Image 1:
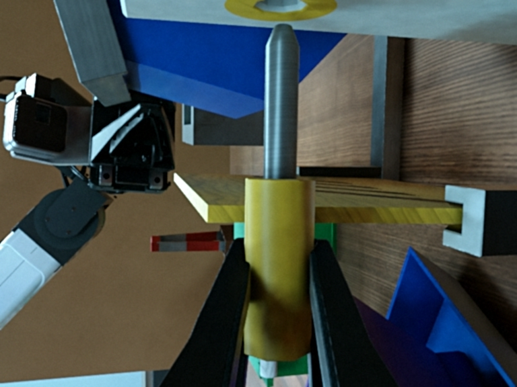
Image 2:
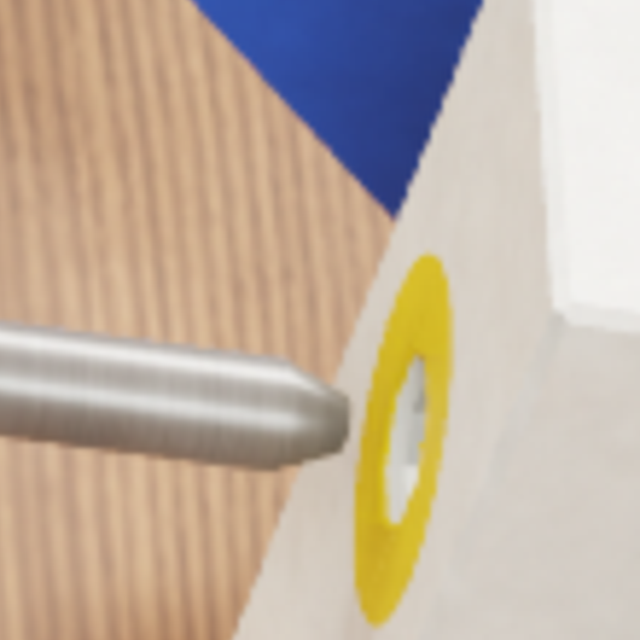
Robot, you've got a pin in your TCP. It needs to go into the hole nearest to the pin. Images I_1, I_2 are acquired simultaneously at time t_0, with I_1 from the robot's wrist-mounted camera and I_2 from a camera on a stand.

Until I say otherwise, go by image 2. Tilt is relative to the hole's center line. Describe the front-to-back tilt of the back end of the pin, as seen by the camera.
Leaning toward the camera
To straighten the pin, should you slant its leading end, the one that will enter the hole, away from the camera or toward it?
toward
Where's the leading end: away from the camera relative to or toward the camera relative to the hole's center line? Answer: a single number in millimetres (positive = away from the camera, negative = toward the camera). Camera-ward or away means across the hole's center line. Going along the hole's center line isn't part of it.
2.1
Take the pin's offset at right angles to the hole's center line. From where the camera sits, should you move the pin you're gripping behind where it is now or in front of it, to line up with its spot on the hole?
In front
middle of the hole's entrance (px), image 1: (280, 6)
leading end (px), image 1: (283, 25)
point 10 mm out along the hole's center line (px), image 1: (279, 51)
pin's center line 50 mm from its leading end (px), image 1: (278, 235)
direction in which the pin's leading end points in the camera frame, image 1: [0.02, -1.00, -0.06]
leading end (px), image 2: (345, 424)
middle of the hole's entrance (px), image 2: (402, 439)
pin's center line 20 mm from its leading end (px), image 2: (63, 387)
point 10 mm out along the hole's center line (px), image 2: (261, 419)
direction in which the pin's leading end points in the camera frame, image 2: [0.98, 0.12, 0.17]
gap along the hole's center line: 3.7 mm
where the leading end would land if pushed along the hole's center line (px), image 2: (396, 432)
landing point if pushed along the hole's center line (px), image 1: (283, 9)
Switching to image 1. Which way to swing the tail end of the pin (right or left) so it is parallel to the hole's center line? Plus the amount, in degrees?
right, 0.3°
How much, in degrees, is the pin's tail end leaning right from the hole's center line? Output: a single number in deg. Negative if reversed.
-0.3
